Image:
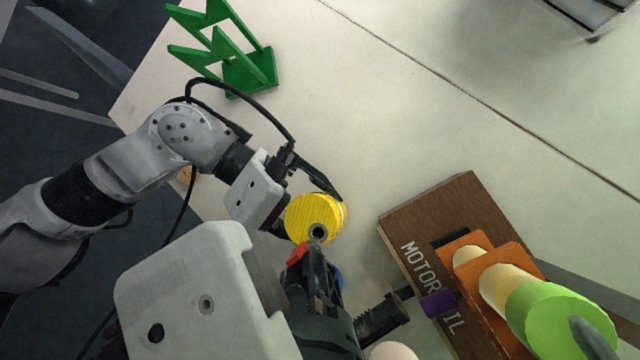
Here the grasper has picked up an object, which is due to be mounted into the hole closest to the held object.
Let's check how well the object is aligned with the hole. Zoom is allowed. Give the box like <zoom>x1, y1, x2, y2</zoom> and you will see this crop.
<zoom>270, 190, 370, 290</zoom>
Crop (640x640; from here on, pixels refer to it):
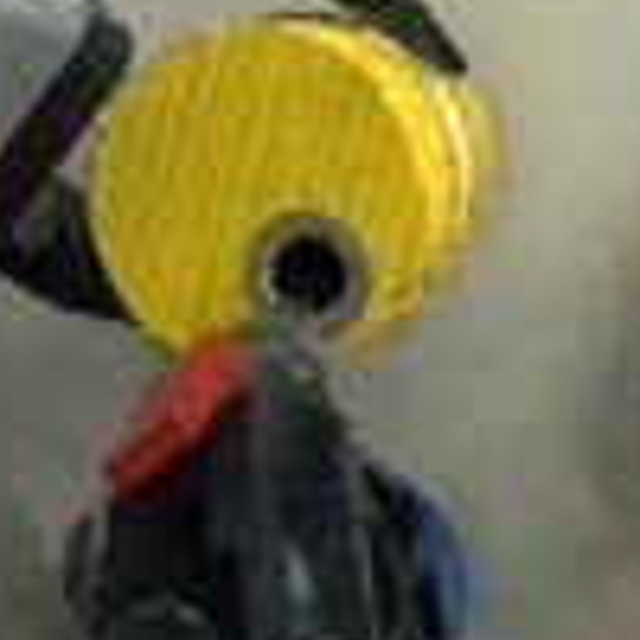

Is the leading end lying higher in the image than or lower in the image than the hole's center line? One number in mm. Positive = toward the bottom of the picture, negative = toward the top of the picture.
7

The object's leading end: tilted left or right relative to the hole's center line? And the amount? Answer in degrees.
Can't tell exactly from this view: probably between 15 degrees left and 34 degrees right. A closer look or another angle would help.

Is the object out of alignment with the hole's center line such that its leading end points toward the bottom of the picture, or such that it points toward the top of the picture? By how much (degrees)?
Can't tell exactly from this view: probably between 15 degrees up and 32 degrees down. I'd look again from closer, or from another side.
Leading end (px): (285, 325)
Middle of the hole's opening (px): (306, 277)
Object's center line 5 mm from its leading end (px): (281, 337)
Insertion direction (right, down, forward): [0.25, 0.06, 0.97]
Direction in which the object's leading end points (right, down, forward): [0.12, -0.12, 0.99]

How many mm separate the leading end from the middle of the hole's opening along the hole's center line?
Can't tell exactly from this far: probably 0 to 22 mm. A closer look would help.
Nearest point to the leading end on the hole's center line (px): (301, 280)
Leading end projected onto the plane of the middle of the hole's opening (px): (291, 321)
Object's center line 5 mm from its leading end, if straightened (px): (277, 332)
